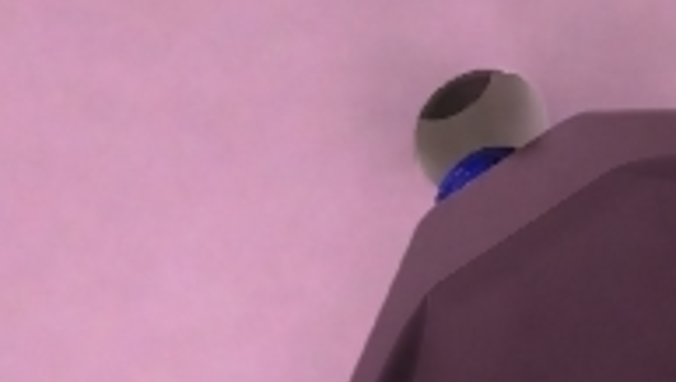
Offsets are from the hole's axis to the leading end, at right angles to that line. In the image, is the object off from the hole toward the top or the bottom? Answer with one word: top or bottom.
bottom
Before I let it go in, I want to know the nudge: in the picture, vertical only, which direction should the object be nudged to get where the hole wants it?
Up
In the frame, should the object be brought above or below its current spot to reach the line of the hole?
Above
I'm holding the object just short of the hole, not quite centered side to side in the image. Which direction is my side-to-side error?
Leftward.
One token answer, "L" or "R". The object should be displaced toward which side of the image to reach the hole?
R
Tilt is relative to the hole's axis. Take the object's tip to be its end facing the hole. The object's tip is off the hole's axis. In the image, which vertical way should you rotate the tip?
Up
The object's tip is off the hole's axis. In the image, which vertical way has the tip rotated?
Down
